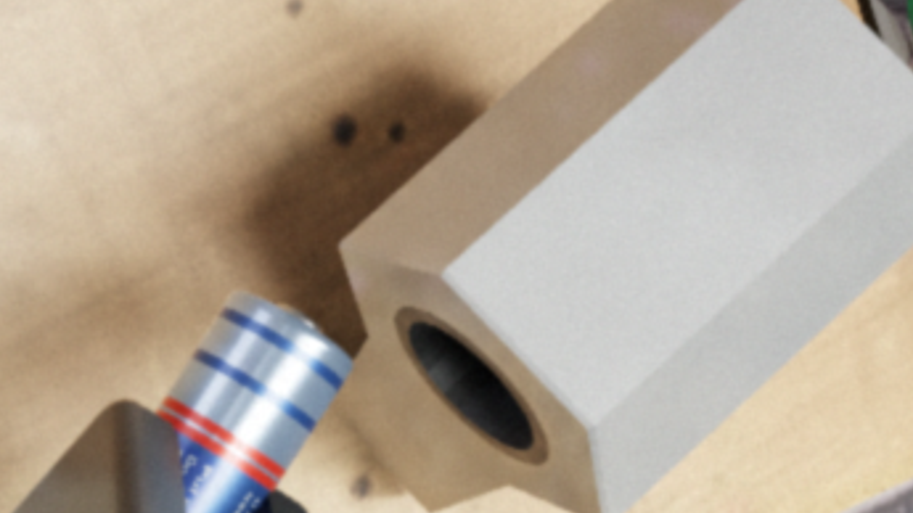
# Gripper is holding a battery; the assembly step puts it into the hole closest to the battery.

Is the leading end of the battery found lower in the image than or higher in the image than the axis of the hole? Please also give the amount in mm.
Higher, 16.1 mm
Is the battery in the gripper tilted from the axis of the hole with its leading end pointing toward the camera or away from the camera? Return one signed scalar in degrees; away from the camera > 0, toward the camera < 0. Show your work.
If it were straight, the battery would be seen about 75° from end-on
It's seen about 83° from end-on
Its tail end leans 83 - 75 = 8° away from the camera, so its leading end points toward the camera
So: -8
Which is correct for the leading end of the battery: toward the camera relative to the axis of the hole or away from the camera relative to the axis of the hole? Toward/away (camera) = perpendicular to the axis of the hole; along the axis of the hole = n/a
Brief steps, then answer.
Leading end at x=301, y=315, hole at x=469, y=386
Gap along the axis ≈ 8.8 mm
Pushed straight in, it lands at x=367, y=255
Its miss has a component of 14.8 px toward the camera
Scale that way ≈ 3.14 px/mm
Offset = 14.8 / 3.14 = 4.7 mm
So: Toward
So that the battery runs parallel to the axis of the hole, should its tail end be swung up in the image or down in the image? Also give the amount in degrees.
Up, 15 degrees
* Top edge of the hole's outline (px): x=411, y=324
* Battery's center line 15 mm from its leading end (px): x=217, y=446
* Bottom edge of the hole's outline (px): x=528, y=449
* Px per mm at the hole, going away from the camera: 3.1
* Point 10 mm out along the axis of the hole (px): x=396, y=453
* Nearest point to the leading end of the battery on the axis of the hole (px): x=405, y=445
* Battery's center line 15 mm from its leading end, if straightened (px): x=186, y=418
